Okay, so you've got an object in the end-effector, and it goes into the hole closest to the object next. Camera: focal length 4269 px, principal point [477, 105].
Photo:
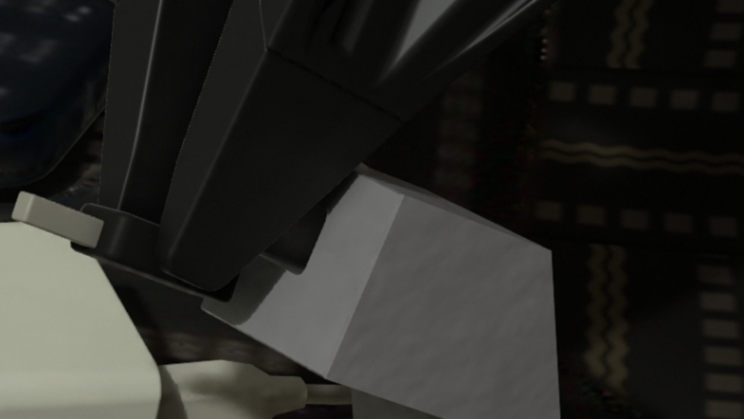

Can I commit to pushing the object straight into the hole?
No. Turn the object 8 deg clockwise, as seen from its rear end. Shift the object 9.6 mm toward the top of the picture and 3.0 mm toward the viewer. Then guide it straight in.
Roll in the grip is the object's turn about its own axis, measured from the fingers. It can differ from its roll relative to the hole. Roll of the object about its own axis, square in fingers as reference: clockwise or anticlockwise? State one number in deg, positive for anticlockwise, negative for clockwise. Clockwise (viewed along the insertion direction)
2
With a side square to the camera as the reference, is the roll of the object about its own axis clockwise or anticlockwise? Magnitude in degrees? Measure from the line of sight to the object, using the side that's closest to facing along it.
Anticlockwise, 3 deg
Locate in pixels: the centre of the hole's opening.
[287, 229]
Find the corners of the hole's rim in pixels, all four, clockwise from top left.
[273, 181], [330, 210], [301, 278], [245, 247]
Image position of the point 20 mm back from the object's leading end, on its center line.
[115, 237]
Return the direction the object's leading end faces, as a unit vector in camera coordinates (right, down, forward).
[0.69, 0.30, 0.66]
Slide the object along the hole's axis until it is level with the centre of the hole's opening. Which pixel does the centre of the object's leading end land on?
[251, 288]
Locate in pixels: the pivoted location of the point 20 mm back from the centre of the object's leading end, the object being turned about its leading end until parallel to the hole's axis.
[113, 239]
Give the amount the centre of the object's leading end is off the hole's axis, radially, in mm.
10.0 mm
